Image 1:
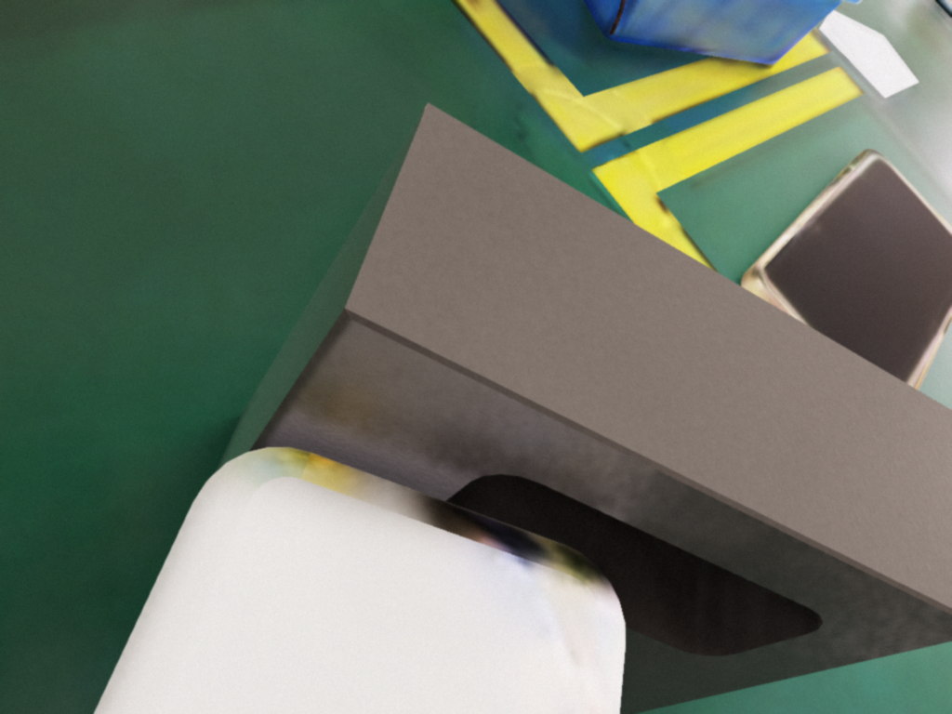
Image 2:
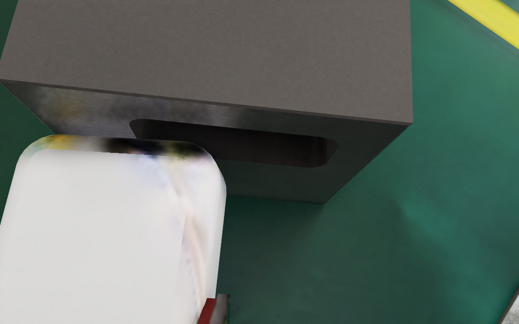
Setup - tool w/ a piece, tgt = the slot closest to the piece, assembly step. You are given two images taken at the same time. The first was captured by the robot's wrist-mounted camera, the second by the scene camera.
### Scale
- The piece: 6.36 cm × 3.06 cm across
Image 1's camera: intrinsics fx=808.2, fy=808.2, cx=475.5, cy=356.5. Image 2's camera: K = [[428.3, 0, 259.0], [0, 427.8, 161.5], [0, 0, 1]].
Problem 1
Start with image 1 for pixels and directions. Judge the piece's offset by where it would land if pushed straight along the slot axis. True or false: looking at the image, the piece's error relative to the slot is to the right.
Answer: False
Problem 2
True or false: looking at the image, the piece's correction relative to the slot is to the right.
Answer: True
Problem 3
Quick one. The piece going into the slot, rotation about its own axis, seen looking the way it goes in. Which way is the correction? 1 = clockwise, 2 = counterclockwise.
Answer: 1
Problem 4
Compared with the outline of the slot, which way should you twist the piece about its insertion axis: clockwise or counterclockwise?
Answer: Twist it clockwise.
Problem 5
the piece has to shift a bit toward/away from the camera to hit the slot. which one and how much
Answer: away, 10.4 mm
